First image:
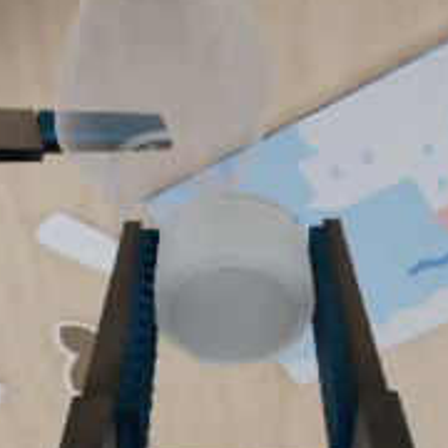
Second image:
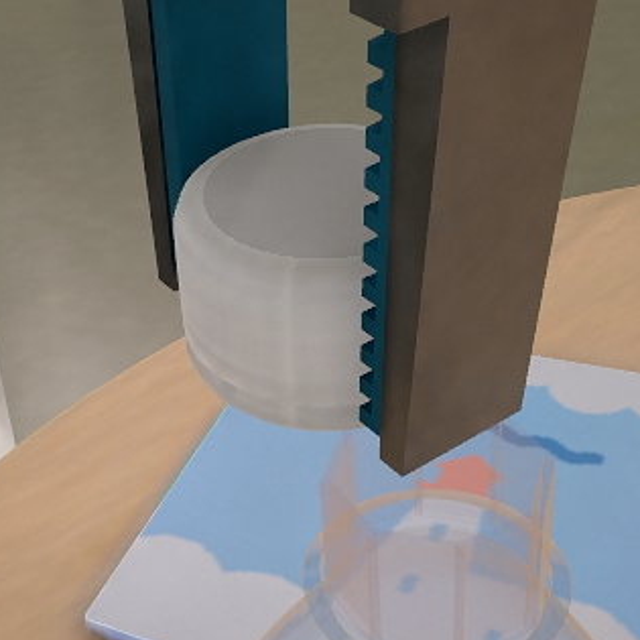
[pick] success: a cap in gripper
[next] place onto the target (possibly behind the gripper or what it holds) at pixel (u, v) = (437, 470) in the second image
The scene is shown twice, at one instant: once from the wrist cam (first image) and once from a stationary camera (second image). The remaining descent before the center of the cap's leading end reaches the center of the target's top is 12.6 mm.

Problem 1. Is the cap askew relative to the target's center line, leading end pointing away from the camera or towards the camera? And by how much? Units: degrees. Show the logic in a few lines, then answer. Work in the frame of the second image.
If it were straight, the cap would be seen about 56° from end-on
It's seen about 51° from end-on
Its tail end leans 56 - 51 = 5° towards the camera, so its leading end points away from the camera
Answer: 5 deg away
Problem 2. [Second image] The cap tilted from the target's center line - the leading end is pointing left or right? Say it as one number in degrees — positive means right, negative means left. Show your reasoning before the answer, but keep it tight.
Leading end at [327, 347]
20 mm back along its center line: [324, 202]
If it were straight, that would be at [318, 194]
The difference has a component of 7.1 px right
At about 9.32 px/mm, that's 7.1 / 9.32 = 0.8 mm
Its tail end leans asin(0.8 / 20) = 2° that way, so its leading end points left
Answer: -2
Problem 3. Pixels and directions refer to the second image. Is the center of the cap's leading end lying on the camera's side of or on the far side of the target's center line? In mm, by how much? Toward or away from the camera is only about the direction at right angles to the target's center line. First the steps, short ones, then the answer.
The second image: leading end at [327, 347], target at [437, 470]
The first image: leading end at [232, 246], target at [169, 230]
Let g be the gap along the axis, d the offset away from the second image's camera, and s the offset to the right in the second image
s ≈ -12.3 mm
In the second image it looks 14.2 mm out along the axis: 0.77 g + 0.64 d + 0.03 s = 14.2
In the first image it looks 13.7 mm across the axis (right is positive): 0.78 d - 0.62 s = 13.7
Solving: g = 12.4 mm, d = 7.8 mm
Answer: 7.8 mm to the far side
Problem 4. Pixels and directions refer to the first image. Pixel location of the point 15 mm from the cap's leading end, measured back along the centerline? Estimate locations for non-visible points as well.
[232, 292]
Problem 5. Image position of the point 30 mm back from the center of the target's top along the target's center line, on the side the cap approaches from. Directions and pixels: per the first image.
[173, 323]
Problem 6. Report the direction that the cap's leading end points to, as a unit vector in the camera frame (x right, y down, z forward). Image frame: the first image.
[-0.01, -0.56, 0.83]
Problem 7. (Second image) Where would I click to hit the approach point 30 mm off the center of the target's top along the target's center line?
[437, 245]
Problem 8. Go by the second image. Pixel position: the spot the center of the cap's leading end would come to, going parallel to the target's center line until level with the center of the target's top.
[332, 432]
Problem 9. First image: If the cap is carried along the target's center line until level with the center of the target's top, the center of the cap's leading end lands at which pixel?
[227, 211]
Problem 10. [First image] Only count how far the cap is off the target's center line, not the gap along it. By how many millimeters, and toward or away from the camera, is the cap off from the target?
3.9 mm toward the camera.
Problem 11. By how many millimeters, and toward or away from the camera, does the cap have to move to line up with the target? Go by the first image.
3.9 mm away from the camera.
